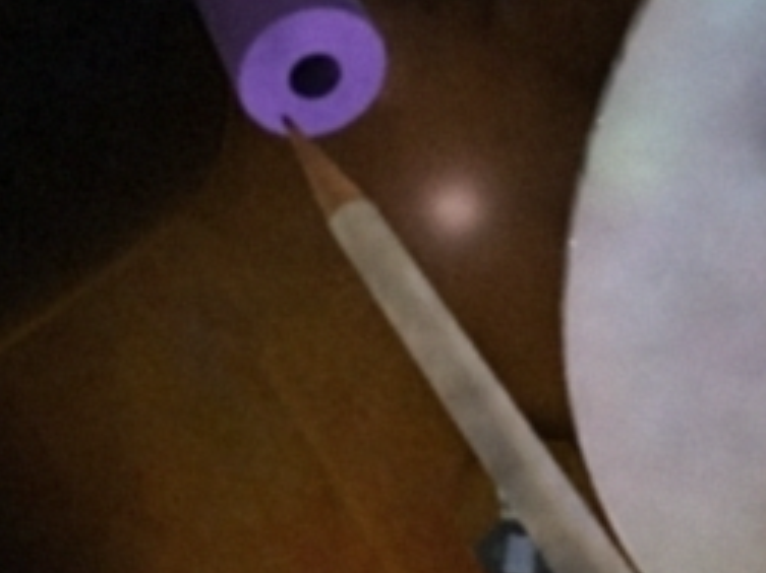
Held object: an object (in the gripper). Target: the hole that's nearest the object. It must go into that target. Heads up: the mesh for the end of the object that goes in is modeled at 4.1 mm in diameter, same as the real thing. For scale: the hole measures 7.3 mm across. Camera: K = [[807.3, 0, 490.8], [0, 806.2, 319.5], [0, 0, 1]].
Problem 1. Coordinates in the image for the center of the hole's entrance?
[315, 76]
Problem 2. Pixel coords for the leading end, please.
[284, 116]
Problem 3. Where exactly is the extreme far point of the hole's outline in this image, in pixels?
[324, 96]
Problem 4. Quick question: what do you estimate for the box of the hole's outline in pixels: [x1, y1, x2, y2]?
[288, 53, 341, 99]
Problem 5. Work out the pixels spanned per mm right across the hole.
7.4
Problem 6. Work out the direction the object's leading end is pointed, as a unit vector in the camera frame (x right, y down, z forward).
[-0.52, -0.70, 0.49]
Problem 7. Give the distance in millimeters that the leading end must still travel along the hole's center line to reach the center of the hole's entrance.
4.7 mm
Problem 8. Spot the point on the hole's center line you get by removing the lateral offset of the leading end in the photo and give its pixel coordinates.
[326, 98]
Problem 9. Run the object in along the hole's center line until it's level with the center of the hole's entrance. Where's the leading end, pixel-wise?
[273, 95]
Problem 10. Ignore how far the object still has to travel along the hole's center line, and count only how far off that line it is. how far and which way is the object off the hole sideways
6.1 mm left
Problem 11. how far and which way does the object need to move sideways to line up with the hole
6.1 mm right
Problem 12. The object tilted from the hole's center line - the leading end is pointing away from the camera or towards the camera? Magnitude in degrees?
Away, 1°
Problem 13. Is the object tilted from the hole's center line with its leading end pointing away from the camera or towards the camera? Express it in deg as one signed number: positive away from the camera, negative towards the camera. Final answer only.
1
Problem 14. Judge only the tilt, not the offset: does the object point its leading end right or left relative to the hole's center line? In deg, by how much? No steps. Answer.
Left, 6°
